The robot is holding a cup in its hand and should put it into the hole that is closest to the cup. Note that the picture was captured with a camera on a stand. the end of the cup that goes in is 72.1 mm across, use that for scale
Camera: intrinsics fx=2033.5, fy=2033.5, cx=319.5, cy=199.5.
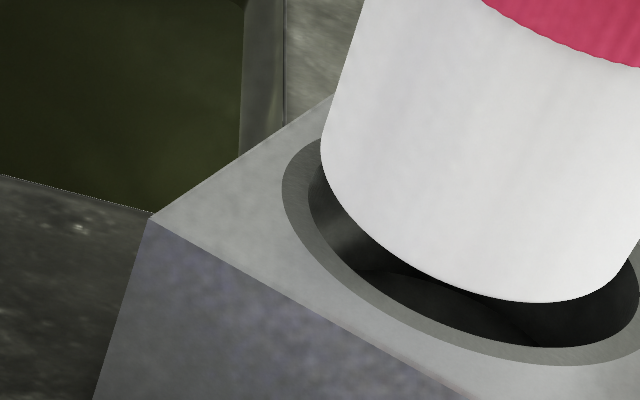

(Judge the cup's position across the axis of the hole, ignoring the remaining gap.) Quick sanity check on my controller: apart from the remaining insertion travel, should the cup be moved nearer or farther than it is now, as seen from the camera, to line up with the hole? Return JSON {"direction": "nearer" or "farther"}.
{"direction": "nearer"}

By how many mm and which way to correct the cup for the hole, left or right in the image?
3.8 mm right

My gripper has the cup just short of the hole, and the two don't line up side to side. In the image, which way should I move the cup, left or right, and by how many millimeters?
Right, 3.8 mm

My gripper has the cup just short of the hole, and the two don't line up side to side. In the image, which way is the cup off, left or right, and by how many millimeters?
Left, 3.8 mm

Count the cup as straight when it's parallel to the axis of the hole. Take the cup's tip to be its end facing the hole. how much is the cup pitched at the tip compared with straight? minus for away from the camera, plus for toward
-5°

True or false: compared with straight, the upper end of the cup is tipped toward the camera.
True

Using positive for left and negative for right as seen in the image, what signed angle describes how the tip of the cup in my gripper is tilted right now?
2°

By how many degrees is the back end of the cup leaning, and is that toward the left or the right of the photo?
2°, toward the right.
